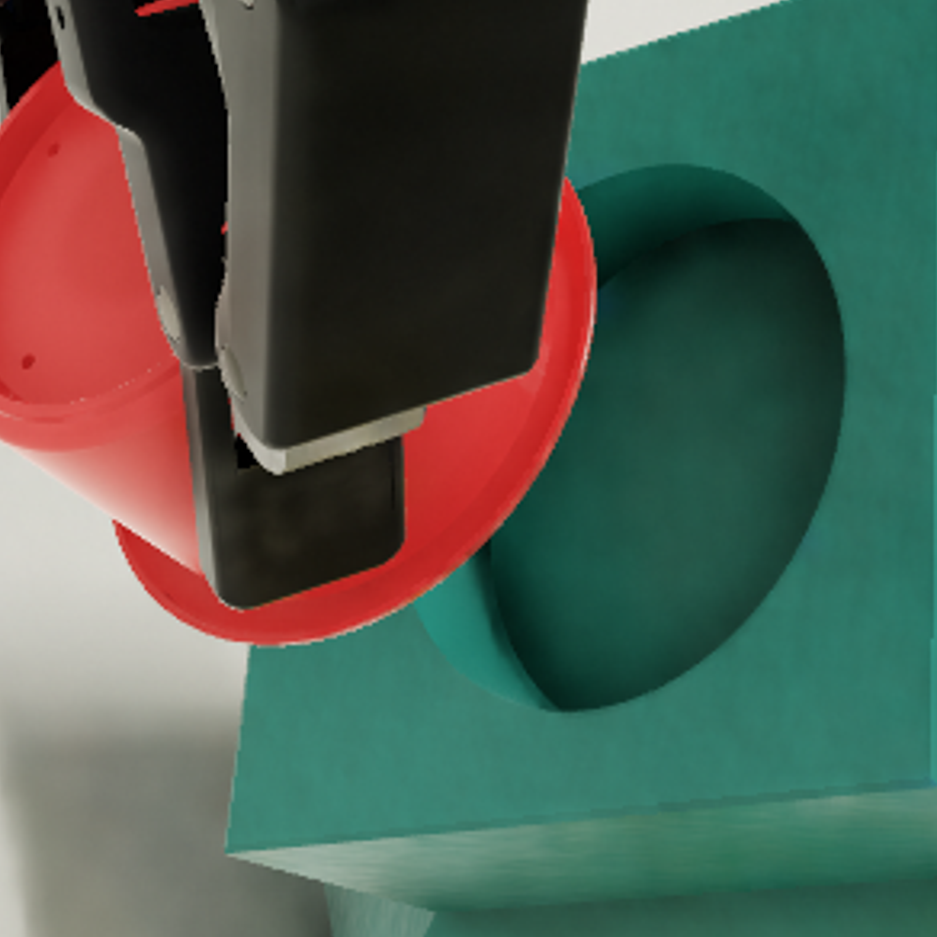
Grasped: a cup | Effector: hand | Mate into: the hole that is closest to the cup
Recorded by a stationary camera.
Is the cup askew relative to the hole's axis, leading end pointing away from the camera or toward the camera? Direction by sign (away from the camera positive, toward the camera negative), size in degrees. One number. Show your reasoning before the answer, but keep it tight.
If it were straight, the cup would be seen about 49° from end-on
It's seen about 46° from end-on
Its tail end leans 49 - 46 = 3° toward the camera, so its leading end points away from the camera
Final answer: 3
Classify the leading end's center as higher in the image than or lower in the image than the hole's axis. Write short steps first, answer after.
Leading end at (352, 372), hole at (607, 428)
Gap along the axis ≈ 41.8 mm
Pushed straight in, it lands at (571, 475)
Its miss has a component of 56.8 px down in the image
Scale that way ≈ 7.71 px/mm
Offset = 56.8 / 7.71 = 7.4 mm
Final answer: Lower
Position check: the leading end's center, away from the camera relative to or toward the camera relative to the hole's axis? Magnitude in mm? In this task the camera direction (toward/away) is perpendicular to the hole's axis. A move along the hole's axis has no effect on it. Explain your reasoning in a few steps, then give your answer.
Leading end at (352, 372), hole at (607, 428)
Gap along the axis ≈ 41.8 mm
Pushed straight in, it lands at (571, 475)
Its miss has a component of 11.9 px away from the camera
Scale that way ≈ 5.57 px/mm
Offset = 11.9 / 5.57 = 2.1 mm
Final answer: 2.1 mm away
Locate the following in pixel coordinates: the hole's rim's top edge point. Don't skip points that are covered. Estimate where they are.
(728, 172)
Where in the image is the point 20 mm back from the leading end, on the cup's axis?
(250, 297)
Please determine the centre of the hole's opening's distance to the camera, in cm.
34.5 cm
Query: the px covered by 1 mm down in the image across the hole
7.7
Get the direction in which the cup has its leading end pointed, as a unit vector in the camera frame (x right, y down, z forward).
[0.53, 0.48, 0.70]
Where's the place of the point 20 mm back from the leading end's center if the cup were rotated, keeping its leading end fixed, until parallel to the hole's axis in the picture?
(232, 316)
